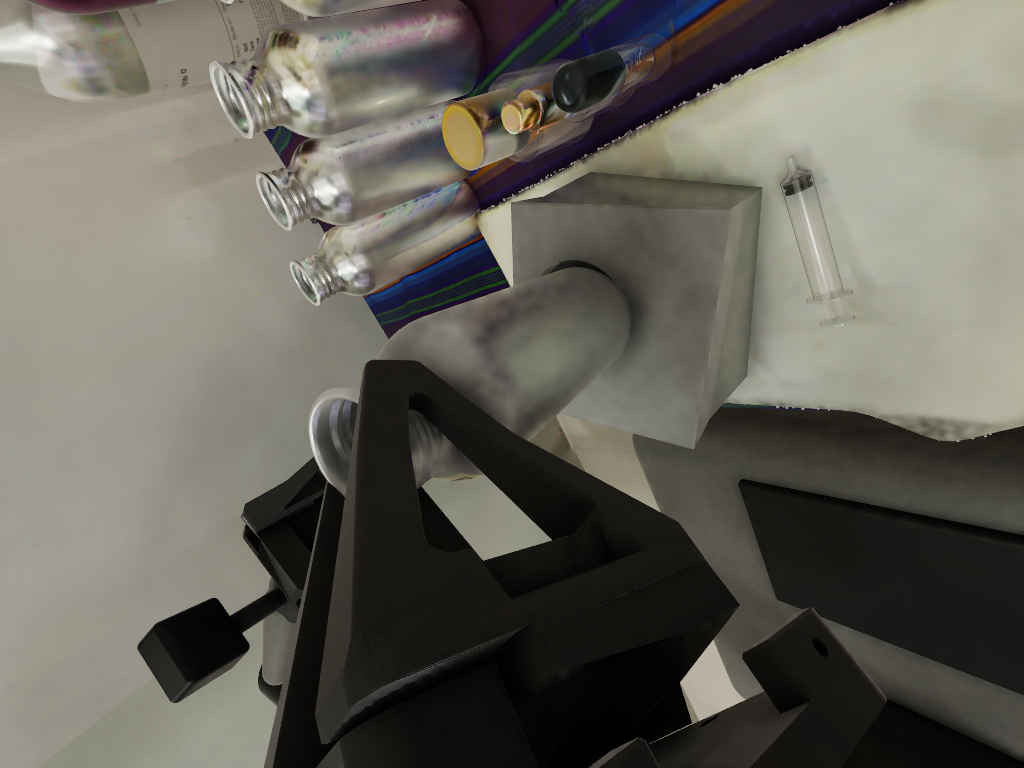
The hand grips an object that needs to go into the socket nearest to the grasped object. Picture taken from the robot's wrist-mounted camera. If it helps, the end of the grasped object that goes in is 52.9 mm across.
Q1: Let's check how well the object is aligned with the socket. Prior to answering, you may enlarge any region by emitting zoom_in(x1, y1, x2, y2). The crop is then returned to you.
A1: zoom_in(320, 150, 700, 530)
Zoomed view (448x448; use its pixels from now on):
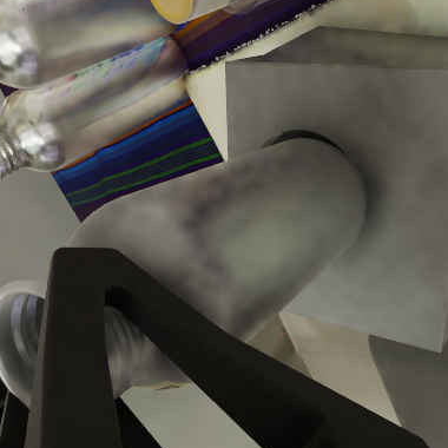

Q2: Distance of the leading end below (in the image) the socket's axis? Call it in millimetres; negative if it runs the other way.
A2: 0.3

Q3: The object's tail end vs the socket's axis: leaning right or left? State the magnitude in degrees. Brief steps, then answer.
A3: Leading end at (306, 200)
50 mm back along its center line: (254, 233)
If it were straight, that would be at (247, 239)
The difference has a component of 7.0 px right
At about 2.51 px/mm, that's 7.0 / 2.51 = 2.8 mm
Its tail end leans asin(2.8 / 50) = 3° that way, so its leading end points left
So: right, 3 deg

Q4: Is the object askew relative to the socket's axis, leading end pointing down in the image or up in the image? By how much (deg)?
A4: down, 4 deg
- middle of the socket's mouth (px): (301, 191)
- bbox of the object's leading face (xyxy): [251, 138, 367, 258]
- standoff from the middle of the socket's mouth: 9.0 mm
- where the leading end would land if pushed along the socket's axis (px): (315, 194)
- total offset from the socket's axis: 6.8 mm
